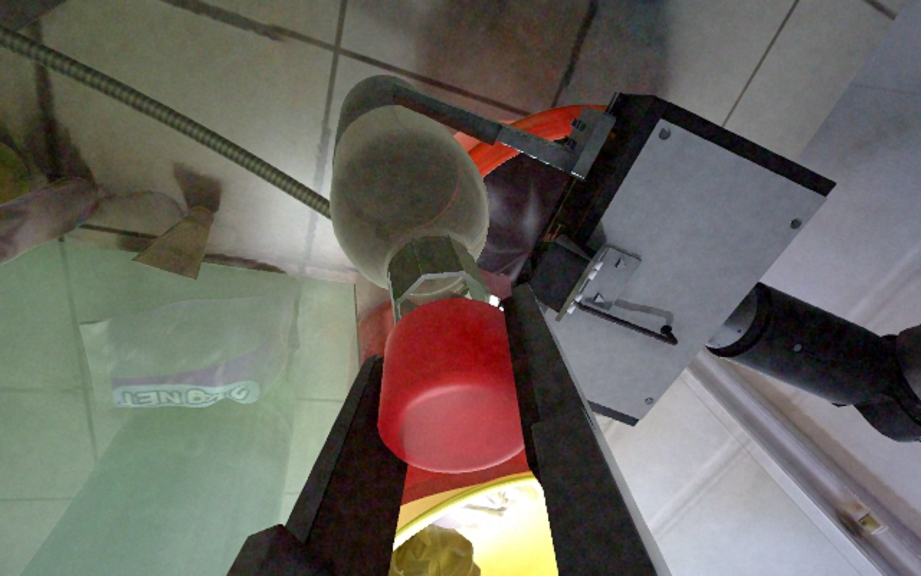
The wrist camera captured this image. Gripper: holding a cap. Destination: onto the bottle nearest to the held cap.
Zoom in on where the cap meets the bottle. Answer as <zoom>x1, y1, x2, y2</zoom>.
<zoom>310, 180, 590, 460</zoom>
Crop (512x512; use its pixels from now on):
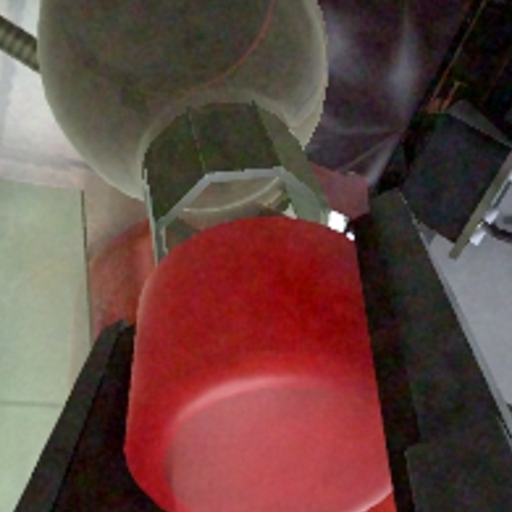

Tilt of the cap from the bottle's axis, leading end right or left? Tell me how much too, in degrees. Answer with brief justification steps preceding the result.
Leading end at [263, 306]
20 mm back along its center line: [276, 439]
If it were straight, that would be at [303, 429]
The difference has a component of 28.2 px left
At about 9.51 px/mm, that's 28.2 / 9.51 = 3.0 mm
Its rear end leans asin(3.0 / 20) = 9° that way, so its leading end points right
Final answer: 9 degrees right

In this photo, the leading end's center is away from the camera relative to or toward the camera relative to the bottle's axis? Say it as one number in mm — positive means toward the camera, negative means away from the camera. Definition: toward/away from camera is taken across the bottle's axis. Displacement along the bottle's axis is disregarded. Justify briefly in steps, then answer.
Leading end at [263, 306], bottle at [244, 245]
Gap along the axis ≈ 11.1 mm
Pushed straight on, it lands at [247, 254]
Its miss has a component of 8.8 px away from the camera
Scale that way ≈ 5.7 px/mm
Offset = 8.8 / 5.7 = 1.5 mm
Final answer: -1.5
